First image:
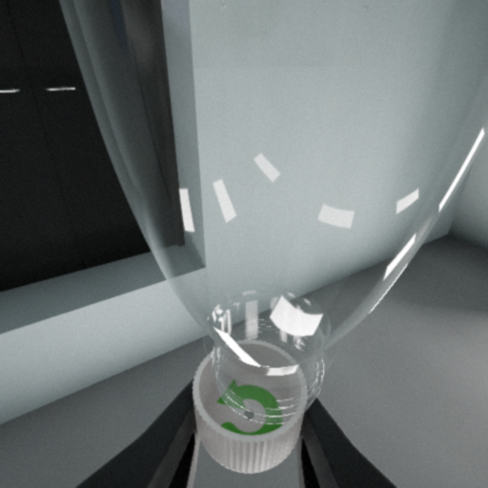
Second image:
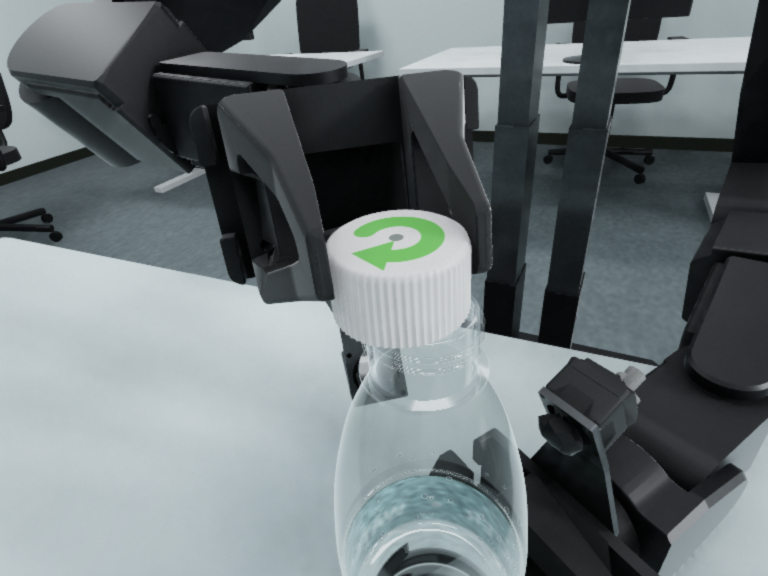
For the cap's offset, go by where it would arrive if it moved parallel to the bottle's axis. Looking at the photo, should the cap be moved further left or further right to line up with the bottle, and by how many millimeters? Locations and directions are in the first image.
Further right, 4.5 mm
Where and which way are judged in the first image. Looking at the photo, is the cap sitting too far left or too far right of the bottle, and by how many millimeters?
Too far left, 4.5 mm
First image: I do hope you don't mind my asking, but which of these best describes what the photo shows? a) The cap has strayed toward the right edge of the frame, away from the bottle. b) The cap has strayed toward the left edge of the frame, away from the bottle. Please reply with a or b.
b
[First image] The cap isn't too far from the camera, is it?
No, it isn't.
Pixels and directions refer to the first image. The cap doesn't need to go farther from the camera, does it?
Yes, it does.
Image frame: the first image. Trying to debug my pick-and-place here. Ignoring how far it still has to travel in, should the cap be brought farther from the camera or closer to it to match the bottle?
Farther
